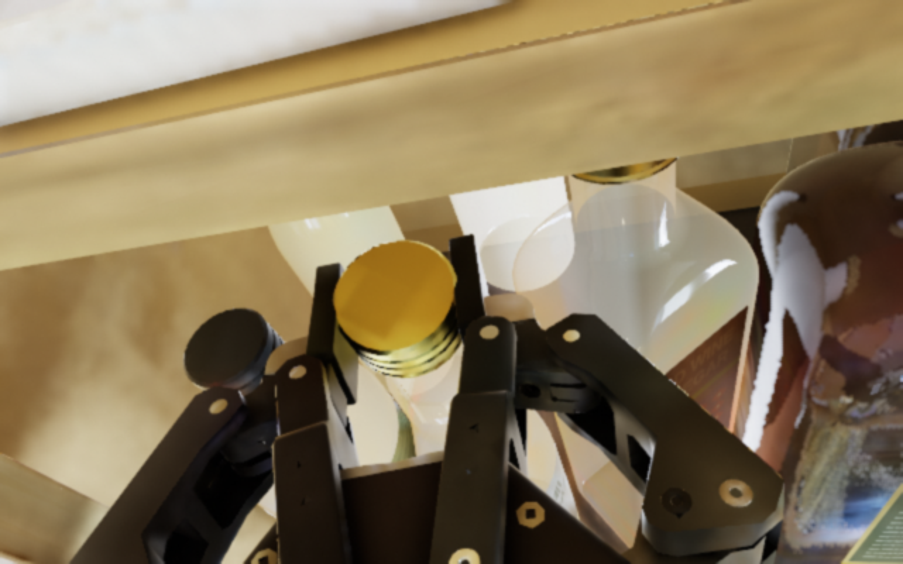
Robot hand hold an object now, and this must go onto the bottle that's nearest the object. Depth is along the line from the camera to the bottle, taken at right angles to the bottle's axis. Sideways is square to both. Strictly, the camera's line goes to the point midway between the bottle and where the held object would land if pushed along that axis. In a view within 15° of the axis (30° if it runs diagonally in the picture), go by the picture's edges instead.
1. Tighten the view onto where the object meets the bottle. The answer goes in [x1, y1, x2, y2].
[320, 260, 560, 500]
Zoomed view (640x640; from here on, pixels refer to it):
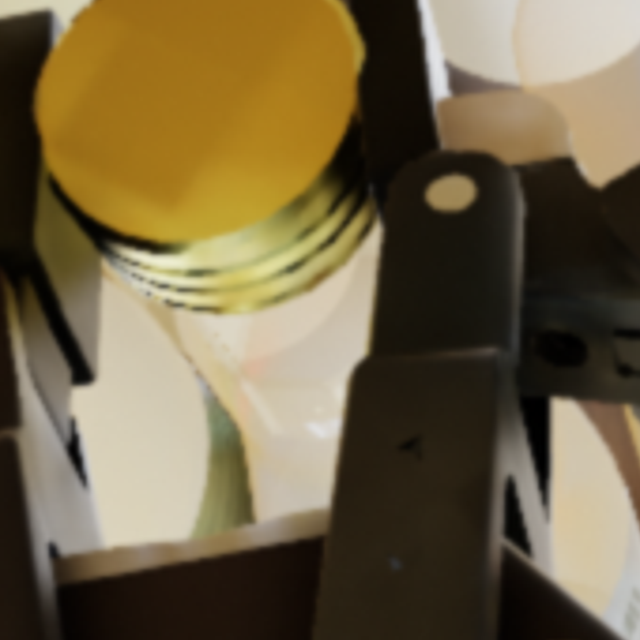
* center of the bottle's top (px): [305, 279]
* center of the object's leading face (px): [237, 165]
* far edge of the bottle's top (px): [251, 183]
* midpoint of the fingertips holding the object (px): [221, 42]
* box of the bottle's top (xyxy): [173, 165, 441, 404]
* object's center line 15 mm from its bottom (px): [202, 103]
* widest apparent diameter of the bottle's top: 276 px
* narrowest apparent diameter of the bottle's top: 228 px
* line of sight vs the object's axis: 29°
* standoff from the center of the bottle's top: 23 mm
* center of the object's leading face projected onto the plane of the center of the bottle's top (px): [296, 268]
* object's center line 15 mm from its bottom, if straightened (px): [192, 85]
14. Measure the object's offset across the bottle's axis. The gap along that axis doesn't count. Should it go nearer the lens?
Yes
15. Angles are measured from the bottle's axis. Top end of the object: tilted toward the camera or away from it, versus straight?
Toward
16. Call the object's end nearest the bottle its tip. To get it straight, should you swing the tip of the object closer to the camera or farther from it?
closer
